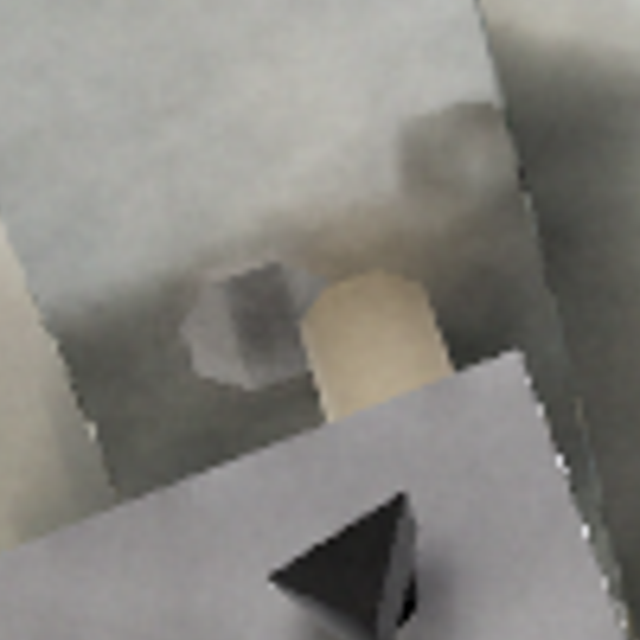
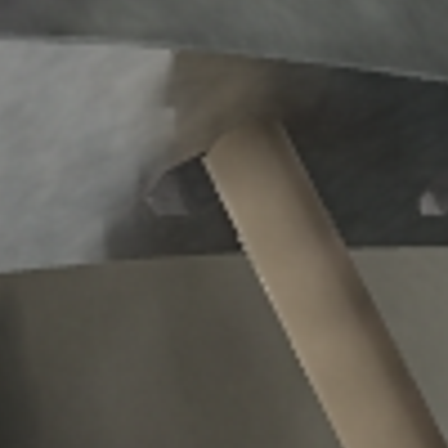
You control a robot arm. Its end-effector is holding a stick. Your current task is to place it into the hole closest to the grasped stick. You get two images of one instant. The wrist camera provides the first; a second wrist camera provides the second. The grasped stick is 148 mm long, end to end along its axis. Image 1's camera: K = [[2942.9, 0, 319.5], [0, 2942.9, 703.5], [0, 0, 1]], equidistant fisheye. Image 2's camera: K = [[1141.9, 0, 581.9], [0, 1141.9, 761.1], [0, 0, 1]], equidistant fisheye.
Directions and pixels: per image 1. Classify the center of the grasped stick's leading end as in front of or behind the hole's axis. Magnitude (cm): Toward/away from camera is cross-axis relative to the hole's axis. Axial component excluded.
Behind, 0.2 cm
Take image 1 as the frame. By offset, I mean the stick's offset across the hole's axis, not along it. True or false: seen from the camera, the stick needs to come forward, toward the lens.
True
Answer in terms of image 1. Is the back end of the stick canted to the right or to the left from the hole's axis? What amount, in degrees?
0 degrees
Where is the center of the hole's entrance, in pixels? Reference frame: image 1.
(262, 327)
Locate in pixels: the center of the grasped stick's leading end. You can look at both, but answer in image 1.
(366, 323)
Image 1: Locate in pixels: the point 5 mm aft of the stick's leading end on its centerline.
(380, 366)
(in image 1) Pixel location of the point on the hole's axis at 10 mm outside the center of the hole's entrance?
(287, 416)
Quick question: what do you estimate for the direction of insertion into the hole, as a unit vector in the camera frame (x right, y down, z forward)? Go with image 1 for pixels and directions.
[-0.20, -0.76, 0.62]
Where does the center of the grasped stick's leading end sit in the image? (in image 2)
(244, 148)
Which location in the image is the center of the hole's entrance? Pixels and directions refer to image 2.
(196, 183)
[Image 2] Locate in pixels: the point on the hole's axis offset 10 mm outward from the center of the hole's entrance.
(226, 245)
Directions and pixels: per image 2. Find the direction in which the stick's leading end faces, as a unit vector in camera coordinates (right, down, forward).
[-0.45, -0.89, -0.05]
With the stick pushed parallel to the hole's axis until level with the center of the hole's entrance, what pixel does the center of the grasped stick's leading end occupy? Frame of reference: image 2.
(241, 143)
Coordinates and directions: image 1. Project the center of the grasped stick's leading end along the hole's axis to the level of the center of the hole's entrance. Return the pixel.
(363, 314)
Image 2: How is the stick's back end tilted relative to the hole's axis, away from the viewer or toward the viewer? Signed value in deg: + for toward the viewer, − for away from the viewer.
0
